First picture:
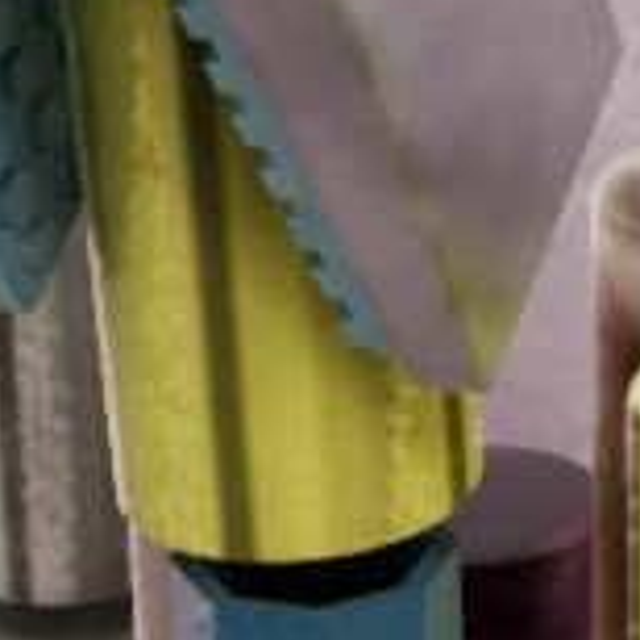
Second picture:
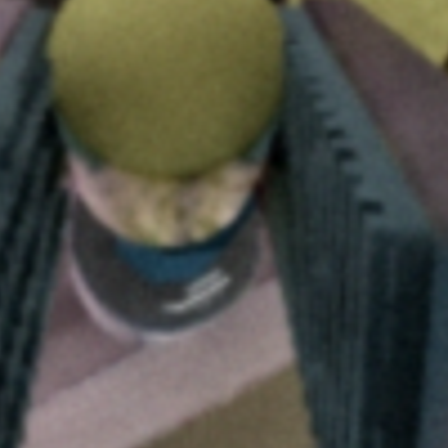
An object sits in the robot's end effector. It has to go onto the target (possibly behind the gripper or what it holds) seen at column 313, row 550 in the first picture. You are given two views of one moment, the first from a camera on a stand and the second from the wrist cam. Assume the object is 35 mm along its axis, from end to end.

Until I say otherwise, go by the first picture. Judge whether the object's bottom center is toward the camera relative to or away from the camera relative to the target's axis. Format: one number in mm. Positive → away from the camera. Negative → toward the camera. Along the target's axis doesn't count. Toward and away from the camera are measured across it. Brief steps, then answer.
Bottom at (300, 483), target at (313, 550)
Gap along the axis ≈ 2.1 mm
Pushed straight on, it lands at (302, 516)
Its miss has a component of 34.6 px away from the camera
Scale that way ≈ 8.36 px/mm
Offset = 34.6 / 8.36 = 4.1 mm
=> 4.1
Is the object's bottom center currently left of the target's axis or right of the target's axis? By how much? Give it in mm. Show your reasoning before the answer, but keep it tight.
Bottom at (300, 483), target at (313, 550)
Gap along the axis ≈ 2.1 mm
Pushed straight on, it lands at (302, 516)
Its miss has a component of 9.1 px left
Scale that way ≈ 17.54 px/mm
Offset = 9.1 / 17.54 = 0.5 mm
=> Left, 0.5 mm
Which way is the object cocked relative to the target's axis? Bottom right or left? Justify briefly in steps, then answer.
Bottom at (300, 483)
10 mm back along its center line: (284, 321)
If it were straight, that would be at (291, 324)
The difference has a component of 6.1 px left
At about 17.82 px/mm, that's 6.1 / 17.82 = 0.3 mm
Its top leans asin(0.3 / 10) = 2° that way, so its bottom points right
=> Right
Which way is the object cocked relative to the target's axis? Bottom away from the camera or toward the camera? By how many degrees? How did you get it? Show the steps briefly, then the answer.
If it were straight, the object would be seen about 62° from end-on
It's seen about 65° from end-on
Its top leans 65 - 62 = 3° away from the camera, so its bottom points toward the camera
=> Toward, 3 deg
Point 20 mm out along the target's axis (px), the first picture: (294, 225)
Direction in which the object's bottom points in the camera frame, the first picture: [0.08, 0.86, 0.50]
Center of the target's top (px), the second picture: (186, 187)
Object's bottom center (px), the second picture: (165, 154)
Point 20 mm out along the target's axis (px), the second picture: (201, 150)
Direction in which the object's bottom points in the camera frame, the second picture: [-0.02, 0.14, 0.99]
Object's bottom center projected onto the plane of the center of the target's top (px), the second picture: (164, 158)
